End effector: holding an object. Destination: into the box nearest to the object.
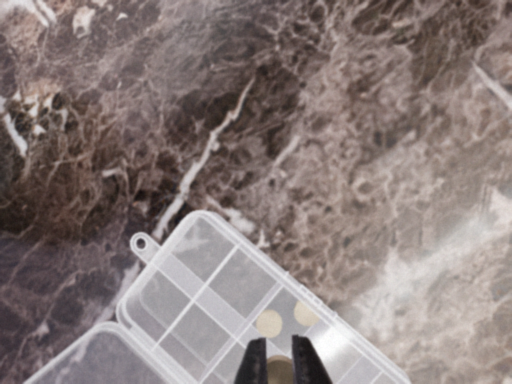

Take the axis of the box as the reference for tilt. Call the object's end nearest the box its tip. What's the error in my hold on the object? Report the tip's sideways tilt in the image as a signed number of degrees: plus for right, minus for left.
-6.5°
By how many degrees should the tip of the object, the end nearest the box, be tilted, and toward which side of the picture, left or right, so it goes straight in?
6.5° to the right
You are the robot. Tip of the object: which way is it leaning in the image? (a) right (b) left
b
